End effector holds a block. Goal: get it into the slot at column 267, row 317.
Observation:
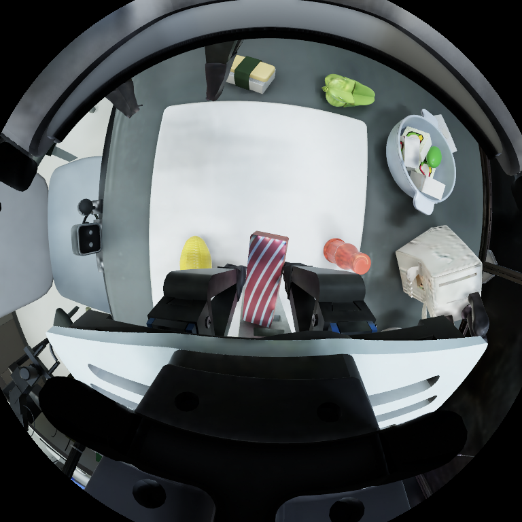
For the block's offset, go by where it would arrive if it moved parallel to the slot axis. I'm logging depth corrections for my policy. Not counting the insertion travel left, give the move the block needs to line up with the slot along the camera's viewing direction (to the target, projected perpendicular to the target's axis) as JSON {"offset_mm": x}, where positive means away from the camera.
{"offset_mm": 12.0}
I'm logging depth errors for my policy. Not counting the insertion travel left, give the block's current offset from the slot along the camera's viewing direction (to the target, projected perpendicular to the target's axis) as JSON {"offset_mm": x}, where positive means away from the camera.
{"offset_mm": -12.0}
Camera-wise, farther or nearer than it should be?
Nearer
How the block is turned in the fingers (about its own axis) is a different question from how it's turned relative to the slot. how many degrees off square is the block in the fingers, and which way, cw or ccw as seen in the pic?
14° cw
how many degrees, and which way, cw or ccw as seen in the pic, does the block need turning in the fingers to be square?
14° ccw
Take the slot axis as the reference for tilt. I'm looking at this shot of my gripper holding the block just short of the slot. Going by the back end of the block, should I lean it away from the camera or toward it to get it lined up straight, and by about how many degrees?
Away from the camera, 12°
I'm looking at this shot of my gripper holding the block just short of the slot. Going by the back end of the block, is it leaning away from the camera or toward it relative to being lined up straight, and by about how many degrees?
Toward the camera, 12°
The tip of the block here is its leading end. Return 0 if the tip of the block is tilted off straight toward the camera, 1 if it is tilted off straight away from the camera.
1
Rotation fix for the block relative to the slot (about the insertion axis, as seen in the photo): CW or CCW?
CCW
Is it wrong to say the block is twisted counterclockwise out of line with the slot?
Yes
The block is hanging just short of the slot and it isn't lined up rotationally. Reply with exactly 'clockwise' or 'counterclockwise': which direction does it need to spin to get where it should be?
counterclockwise
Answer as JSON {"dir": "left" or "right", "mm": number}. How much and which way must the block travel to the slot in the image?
{"dir": "right", "mm": 8.0}
